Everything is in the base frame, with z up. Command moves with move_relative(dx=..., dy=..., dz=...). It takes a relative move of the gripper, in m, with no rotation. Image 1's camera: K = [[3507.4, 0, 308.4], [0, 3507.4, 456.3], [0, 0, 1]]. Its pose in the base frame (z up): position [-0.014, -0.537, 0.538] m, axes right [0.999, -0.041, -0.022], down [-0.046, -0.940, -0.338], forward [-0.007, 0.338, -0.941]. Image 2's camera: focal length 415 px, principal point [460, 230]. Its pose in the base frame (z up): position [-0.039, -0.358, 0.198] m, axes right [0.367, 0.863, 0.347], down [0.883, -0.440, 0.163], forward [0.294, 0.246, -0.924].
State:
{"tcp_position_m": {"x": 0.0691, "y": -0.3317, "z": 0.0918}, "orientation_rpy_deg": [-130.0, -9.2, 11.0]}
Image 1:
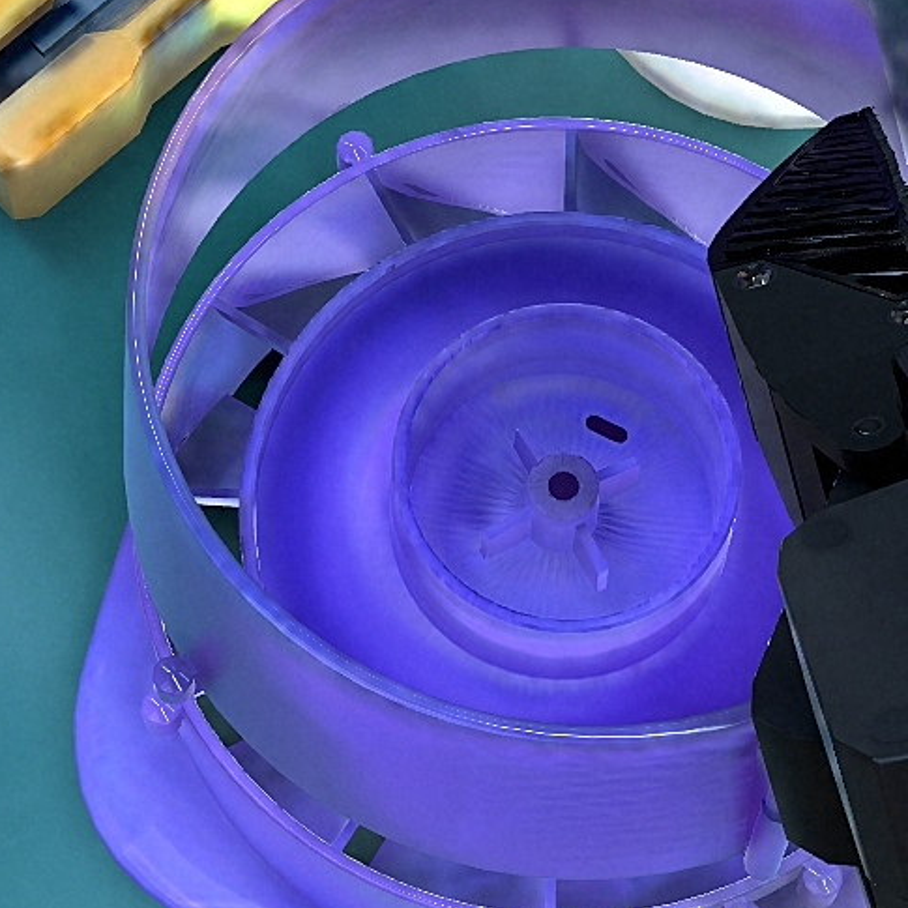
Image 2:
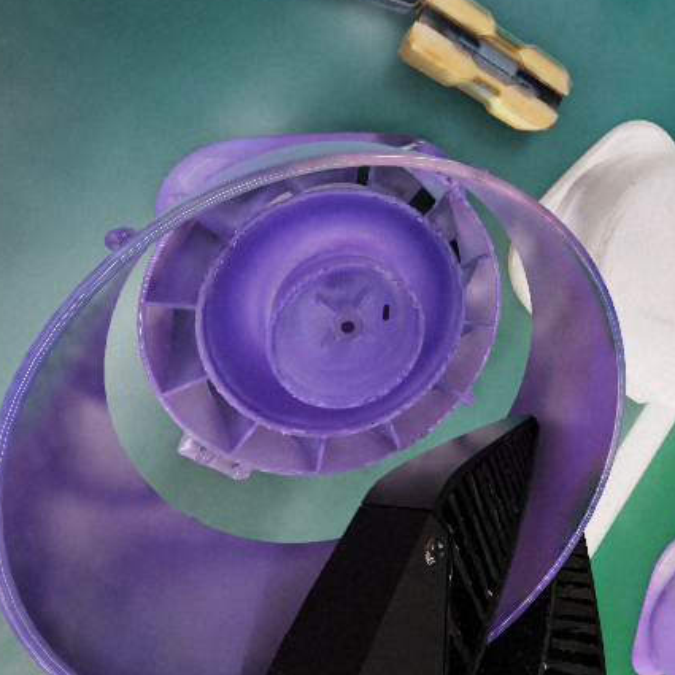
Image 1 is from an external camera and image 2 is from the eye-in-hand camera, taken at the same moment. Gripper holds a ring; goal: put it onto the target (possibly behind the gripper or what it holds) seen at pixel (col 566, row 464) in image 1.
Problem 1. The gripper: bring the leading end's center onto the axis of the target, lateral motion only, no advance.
move_relative(dx=-0.0008, dy=-0.0002, dz=0.0000)
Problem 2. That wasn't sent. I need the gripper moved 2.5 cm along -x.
move_relative(dx=-0.0250, dy=0.0000, dz=0.0000)
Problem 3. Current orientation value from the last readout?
[-130.0, -9.2, 11.0]
